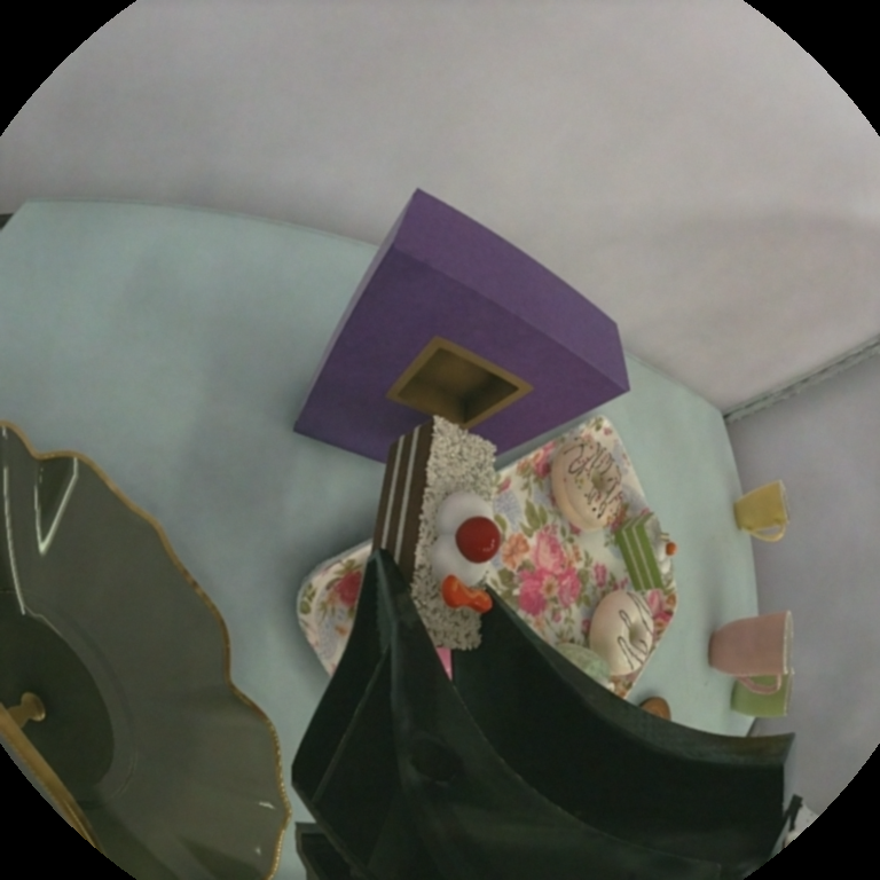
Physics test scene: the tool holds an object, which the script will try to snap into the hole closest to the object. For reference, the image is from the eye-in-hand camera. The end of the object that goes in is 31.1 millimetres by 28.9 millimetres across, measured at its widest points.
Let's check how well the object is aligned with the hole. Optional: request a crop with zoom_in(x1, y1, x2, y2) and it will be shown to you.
zoom_in(260, 200, 720, 660)
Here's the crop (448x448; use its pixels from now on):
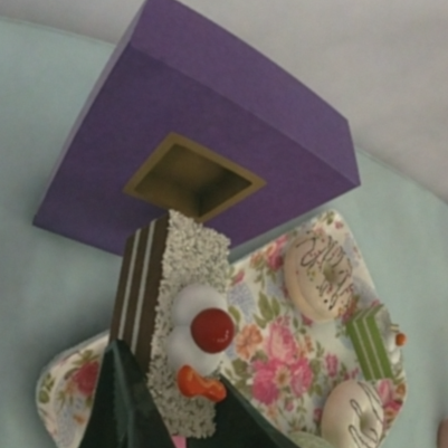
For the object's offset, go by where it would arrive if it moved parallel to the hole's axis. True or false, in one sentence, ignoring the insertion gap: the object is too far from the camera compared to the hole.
True, it is too far from the camera.
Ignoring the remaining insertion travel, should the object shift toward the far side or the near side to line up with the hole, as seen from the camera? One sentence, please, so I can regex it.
It should shift toward the near side.
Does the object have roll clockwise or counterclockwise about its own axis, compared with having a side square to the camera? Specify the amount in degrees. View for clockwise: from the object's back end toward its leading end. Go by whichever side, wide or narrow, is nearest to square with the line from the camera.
Clockwise, 35°
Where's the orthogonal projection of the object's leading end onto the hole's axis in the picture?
(185, 218)
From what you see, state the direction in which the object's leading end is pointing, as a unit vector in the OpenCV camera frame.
[0.10, -0.88, 0.46]
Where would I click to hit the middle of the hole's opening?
(189, 185)
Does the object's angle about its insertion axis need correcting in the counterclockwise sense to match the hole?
Yes.
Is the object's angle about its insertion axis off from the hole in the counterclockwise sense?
No.
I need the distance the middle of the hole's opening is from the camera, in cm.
13.2 cm
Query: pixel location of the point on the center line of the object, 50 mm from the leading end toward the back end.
(162, 367)
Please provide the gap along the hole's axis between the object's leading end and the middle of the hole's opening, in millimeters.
14.0 mm
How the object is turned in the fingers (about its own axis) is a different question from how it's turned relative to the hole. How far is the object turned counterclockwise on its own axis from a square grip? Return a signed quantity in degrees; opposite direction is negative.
-7
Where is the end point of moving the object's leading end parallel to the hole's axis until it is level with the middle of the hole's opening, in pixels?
(181, 204)
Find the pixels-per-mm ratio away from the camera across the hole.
1.5
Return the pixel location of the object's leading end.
(176, 235)
